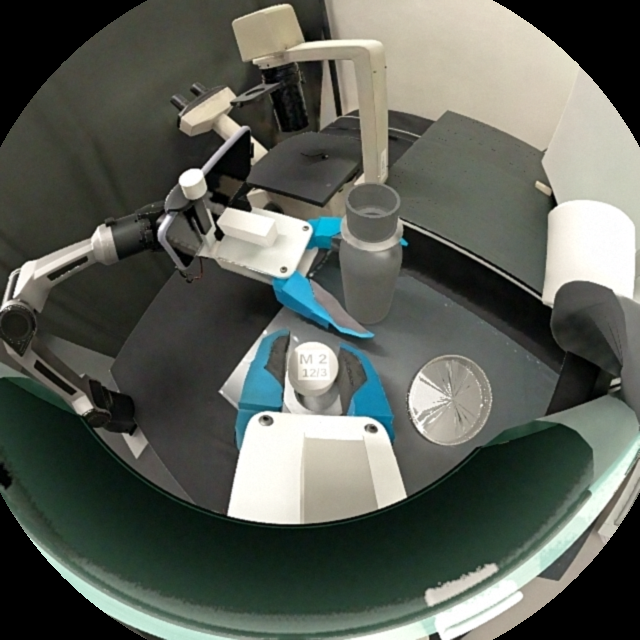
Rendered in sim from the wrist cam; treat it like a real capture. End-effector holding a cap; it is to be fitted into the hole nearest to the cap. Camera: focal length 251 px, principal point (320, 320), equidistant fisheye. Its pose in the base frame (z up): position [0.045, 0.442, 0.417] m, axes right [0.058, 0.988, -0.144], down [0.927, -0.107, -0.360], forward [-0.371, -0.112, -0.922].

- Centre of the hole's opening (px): (316, 388)
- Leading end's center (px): (311, 373)
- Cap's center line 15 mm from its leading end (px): (312, 369)
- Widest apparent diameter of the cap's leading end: 47 px
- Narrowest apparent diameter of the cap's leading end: 45 px
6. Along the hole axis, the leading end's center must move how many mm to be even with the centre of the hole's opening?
Hard to tell when looking along the axis: about 10 to 35 mm. A side view would settle it.
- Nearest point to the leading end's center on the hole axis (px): (312, 386)
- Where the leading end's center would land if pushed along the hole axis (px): (315, 376)
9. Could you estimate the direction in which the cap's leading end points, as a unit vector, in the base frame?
[0.07, -0.24, -0.97]
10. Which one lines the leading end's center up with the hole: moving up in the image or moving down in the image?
Down
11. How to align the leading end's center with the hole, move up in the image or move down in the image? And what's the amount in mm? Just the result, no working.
11 mm down
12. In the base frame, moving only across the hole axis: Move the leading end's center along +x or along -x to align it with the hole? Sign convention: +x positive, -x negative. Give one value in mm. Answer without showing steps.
11
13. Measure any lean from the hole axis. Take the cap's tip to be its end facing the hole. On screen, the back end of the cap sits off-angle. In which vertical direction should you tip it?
Down
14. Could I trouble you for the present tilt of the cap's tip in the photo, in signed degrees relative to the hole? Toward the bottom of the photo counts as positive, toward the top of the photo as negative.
+5°
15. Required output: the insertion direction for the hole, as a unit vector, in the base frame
[0.00, 0.00, -1.00]
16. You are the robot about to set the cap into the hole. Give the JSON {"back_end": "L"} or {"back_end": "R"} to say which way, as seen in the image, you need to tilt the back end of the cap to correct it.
{"back_end": "L"}
